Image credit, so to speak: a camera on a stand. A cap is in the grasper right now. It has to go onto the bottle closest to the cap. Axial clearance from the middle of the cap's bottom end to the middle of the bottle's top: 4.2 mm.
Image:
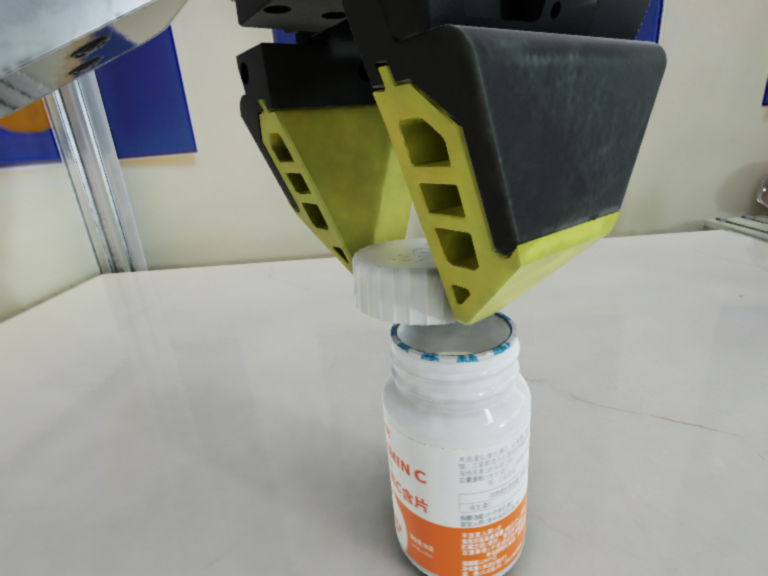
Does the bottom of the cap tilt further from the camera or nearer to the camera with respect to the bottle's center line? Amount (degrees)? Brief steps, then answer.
If it were straight, the cap would be seen about 68° from end-on
It's seen about 71° from end-on
Its rear end leans 71 - 68 = 3° further from the camera, so its bottom points nearer to the camera
So: 3° nearer
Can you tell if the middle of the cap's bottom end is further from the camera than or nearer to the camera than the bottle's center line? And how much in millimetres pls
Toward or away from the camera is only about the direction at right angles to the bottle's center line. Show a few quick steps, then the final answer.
Bottom at (422, 299), bottle at (452, 327)
Gap along the axis ≈ 4.2 mm
Pushed straight on, it lands at (423, 311)
Its miss has a component of 16.1 px further from the camera
Scale that way ≈ 1.4 px/mm
Offset = 16.1 / 1.4 = 11.5 mm
So: 11.5 mm further
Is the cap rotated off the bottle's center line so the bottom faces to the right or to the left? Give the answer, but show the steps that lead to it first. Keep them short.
Bottom at (422, 299)
10 mm back along its center line: (422, 268)
If it were straight, that would be at (421, 268)
The difference has a component of 1.2 px to the right
At about 3.34 px/mm, that's 1.2 / 3.34 = 0.4 mm
Its rear end leans asin(0.4 / 10) = 2° that way, so its bottom points to the left
So: left
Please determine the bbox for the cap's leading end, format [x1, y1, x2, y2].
[354, 279, 492, 326]
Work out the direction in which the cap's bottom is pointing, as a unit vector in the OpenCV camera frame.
[0.04, 0.95, 0.30]
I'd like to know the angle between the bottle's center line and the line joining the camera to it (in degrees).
64
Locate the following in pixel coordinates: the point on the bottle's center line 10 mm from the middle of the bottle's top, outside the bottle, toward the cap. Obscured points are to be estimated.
(451, 294)
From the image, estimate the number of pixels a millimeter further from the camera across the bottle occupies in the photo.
1.5
